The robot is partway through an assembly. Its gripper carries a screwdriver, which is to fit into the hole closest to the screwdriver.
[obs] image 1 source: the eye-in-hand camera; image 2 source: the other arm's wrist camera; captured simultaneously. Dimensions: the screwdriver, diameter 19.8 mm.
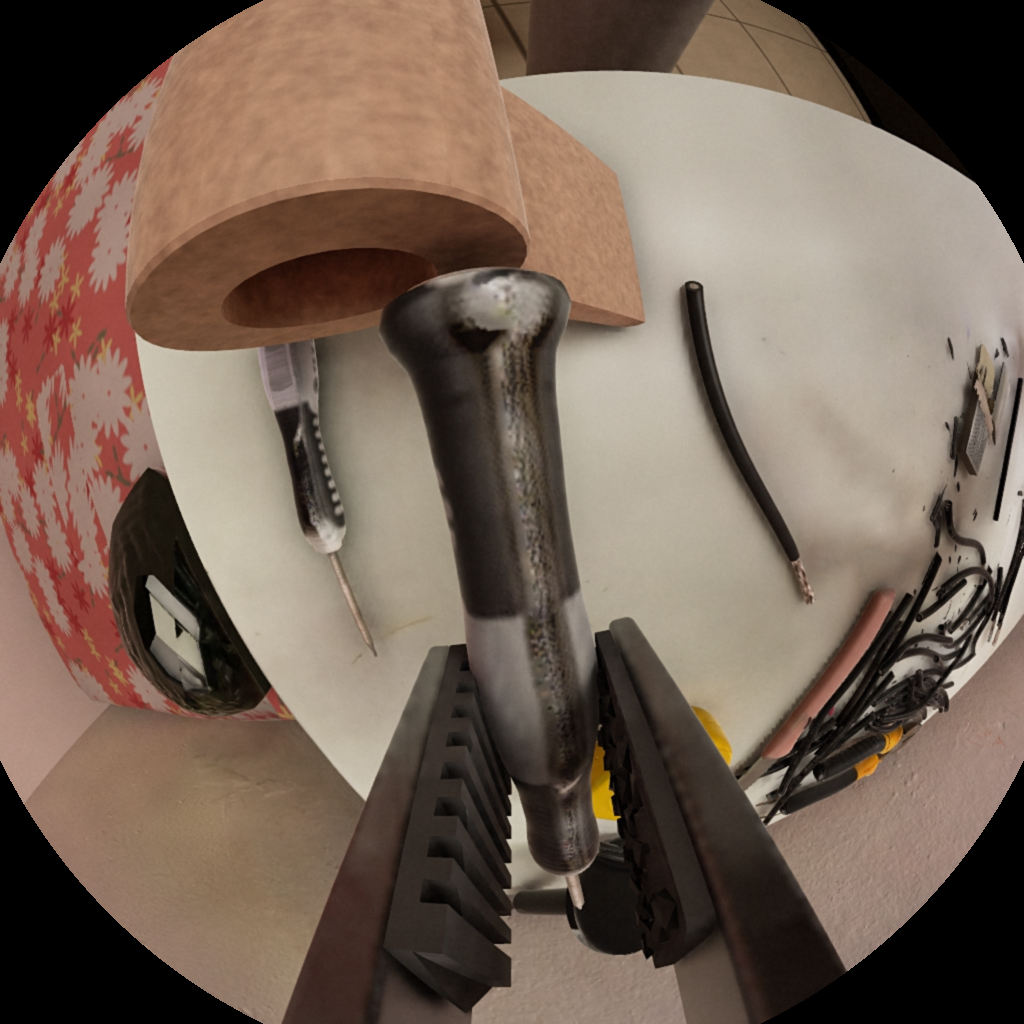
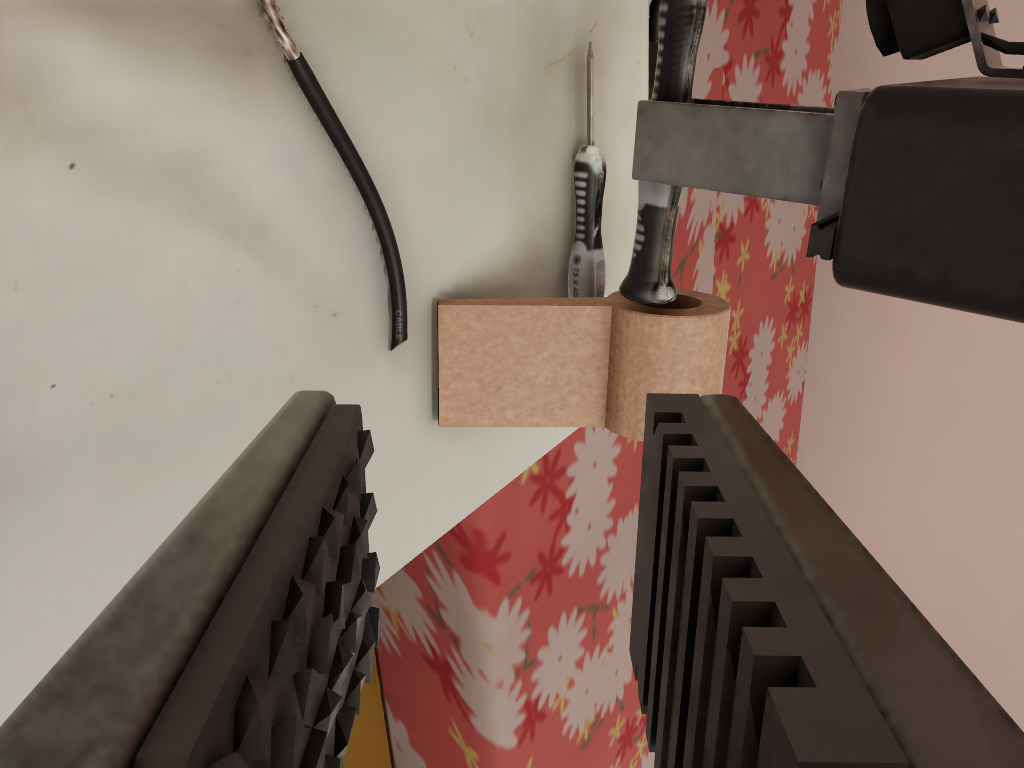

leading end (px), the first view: [471, 294]
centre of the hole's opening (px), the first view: [329, 294]
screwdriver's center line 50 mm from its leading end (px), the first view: [541, 703]
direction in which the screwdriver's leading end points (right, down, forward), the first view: [-0.16, -0.96, -0.24]
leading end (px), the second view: [647, 298]
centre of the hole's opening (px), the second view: [667, 300]
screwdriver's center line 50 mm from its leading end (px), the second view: [665, 147]
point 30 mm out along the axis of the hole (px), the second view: [674, 215]
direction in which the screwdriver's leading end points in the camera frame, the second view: [-0.06, 0.92, 0.38]
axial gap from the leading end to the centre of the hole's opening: 4 mm
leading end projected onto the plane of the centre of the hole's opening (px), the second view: [646, 308]
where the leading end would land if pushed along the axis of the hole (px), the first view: [466, 264]
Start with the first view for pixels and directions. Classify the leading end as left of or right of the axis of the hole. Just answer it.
right
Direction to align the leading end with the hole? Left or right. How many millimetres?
left, 15 mm
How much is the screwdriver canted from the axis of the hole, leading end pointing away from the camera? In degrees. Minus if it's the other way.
+4
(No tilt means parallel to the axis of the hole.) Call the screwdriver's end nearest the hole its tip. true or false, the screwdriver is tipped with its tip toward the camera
false
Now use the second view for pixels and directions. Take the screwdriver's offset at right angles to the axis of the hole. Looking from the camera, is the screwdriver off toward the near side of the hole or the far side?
Near side
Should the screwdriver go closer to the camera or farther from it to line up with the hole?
Farther
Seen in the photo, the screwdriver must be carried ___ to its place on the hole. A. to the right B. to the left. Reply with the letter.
A
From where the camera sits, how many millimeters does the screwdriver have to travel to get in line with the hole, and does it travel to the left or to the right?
7 mm, to the right
